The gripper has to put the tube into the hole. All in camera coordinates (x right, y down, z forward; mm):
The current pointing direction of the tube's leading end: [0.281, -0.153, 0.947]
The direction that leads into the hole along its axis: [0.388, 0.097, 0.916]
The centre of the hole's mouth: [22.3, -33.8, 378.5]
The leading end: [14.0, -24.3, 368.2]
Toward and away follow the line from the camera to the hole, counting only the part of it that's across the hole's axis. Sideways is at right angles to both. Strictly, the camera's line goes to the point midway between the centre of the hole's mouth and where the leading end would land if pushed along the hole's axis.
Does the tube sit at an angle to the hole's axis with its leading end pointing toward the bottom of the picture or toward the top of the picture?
Up
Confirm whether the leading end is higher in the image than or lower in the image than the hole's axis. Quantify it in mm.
Lower, 11.2 mm
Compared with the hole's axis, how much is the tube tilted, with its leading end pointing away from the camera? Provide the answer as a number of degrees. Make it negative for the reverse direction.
12
